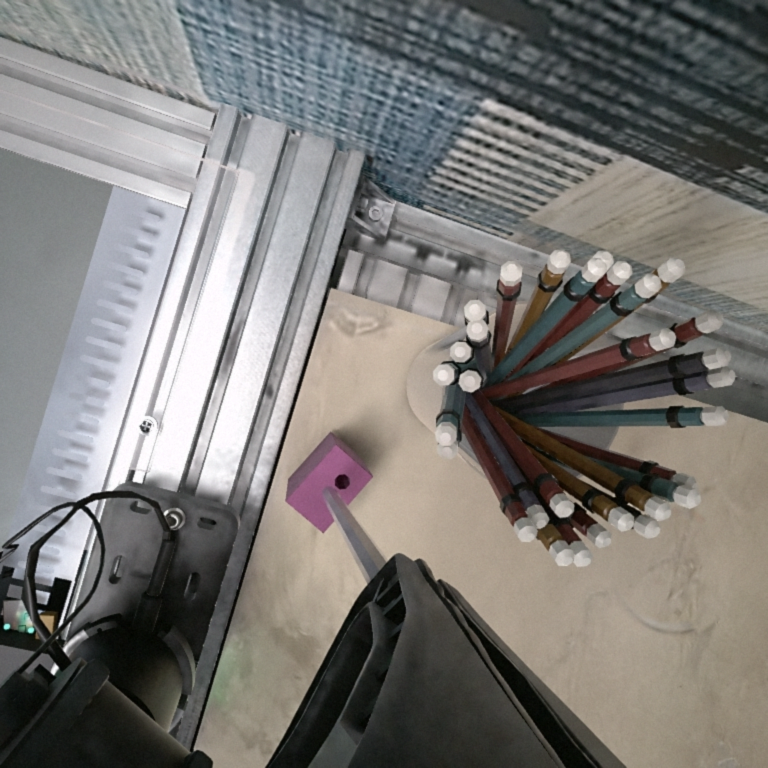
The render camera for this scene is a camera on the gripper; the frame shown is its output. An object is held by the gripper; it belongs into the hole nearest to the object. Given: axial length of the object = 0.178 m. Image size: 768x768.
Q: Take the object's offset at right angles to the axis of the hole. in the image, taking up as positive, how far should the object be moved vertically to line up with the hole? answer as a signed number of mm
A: +1.2 mm

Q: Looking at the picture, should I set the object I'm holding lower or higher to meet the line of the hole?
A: higher

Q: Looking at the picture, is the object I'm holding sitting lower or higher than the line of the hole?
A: lower

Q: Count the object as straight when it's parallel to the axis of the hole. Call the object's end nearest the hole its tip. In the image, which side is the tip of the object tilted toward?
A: Left

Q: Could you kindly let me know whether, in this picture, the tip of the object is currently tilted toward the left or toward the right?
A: The tip is tilted toward the left.

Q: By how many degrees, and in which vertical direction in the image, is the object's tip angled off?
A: 5° down

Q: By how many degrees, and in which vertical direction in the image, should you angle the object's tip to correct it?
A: 5° up

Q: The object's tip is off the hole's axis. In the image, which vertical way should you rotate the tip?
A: Up

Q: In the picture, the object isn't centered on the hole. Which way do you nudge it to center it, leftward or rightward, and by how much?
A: Rightward, 7.7 mm

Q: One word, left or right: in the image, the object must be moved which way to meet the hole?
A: right

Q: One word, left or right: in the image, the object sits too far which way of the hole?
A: left
